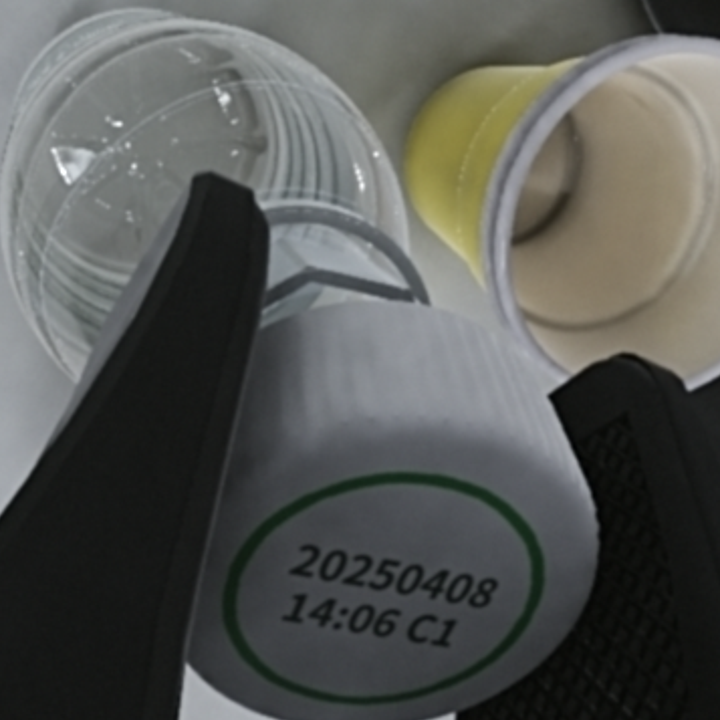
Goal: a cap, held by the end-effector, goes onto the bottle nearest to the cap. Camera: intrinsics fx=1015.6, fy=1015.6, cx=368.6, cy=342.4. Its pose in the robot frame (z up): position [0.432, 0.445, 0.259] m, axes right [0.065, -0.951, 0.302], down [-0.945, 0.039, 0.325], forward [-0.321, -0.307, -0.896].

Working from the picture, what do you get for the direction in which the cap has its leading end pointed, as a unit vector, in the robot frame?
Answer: [0.23, -0.16, -0.96]
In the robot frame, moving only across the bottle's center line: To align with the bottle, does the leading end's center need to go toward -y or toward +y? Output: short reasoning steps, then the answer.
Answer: Move to the right ≈ 0.7 mm, along [0.07, -1.00, 0.00]
Move toward the bottom of the picture ≈ 0.1 mm, along [-1.00, -0.07, 0.00]
y: 0.7 × -1.0 + 0.1 × -0.07 = -0.7 mm
=> -y
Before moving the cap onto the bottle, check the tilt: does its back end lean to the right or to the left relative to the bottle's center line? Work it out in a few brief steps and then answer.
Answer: Leading end at [361, 465]
10 mm back along its center line: [377, 554]
If it were straight, that would be at [403, 526]
The difference has a component of 23.9 px to the left
At about 13.45 px/mm, that's 23.9 / 13.45 = 1.8 mm
Its back end leans asin(1.8 / 10) = 10° that way, so its leading end points to the right
=> Left
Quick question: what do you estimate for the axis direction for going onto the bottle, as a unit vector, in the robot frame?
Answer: [0.00, 0.00, -1.00]
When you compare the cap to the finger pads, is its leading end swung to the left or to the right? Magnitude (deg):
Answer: 0°
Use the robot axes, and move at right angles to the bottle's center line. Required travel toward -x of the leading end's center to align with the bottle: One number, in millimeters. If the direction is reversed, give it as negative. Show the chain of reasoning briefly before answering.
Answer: Move to the right ≈ 0.7 mm, along [0.07, -1.00, 0.00]
Move toward the bottom of the picture ≈ 0.1 mm, along [-1.00, -0.07, 0.00]
x: 0.7 × 0.07 + 0.1 × -1.0 = -0.1 mm
=> 0.1
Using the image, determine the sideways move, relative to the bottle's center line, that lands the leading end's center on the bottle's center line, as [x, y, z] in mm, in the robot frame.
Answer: [0.0, -0.7, 0.0]
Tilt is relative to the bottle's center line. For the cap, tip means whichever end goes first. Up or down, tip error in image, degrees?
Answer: Up 13°
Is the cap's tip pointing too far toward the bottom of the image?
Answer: No
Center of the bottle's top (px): [325, 402]
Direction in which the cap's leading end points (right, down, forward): [-0.12, -0.54, 0.84]
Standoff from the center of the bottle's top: 13.3 mm
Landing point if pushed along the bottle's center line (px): [318, 402]
